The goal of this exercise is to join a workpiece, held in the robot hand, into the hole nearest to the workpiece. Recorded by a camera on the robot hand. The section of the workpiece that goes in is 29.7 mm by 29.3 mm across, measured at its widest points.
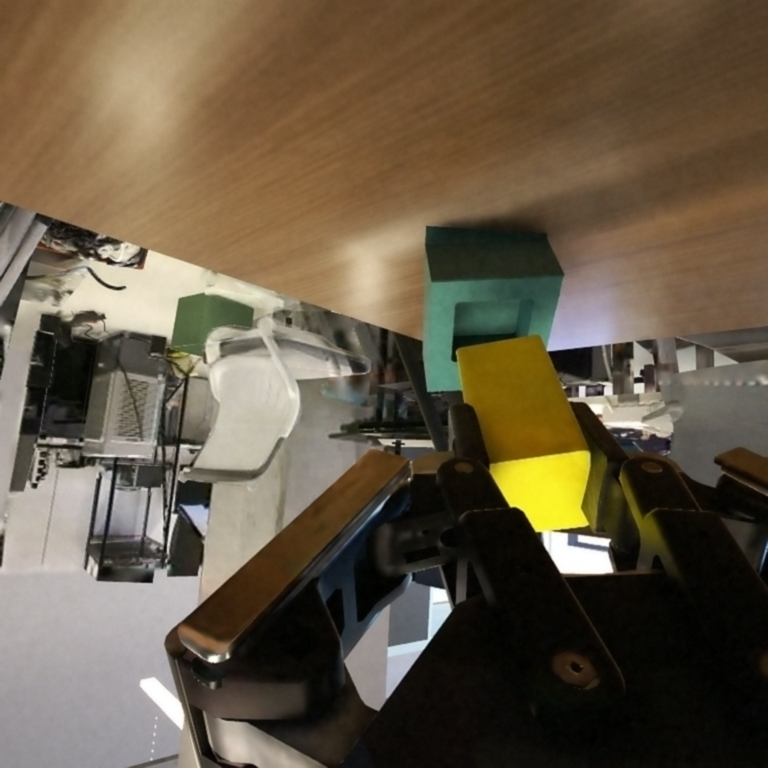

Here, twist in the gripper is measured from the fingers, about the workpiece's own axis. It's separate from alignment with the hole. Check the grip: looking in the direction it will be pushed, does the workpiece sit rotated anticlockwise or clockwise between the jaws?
It sits rotated anticlockwise between the jaws.

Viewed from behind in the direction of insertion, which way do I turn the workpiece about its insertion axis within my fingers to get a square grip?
Clockwise

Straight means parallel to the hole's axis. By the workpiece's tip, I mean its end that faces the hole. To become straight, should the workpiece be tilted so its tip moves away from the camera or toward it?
It should be tilted so its tip moves toward the camera.

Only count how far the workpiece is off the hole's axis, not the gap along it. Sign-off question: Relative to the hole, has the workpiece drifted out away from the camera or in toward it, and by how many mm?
In toward the camera, 5 mm

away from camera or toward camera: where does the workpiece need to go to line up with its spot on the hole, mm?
away from camera, 5 mm

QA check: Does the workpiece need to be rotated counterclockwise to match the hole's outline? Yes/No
No

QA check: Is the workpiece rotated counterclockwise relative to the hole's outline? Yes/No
Yes

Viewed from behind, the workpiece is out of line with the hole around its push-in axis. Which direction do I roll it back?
Clockwise
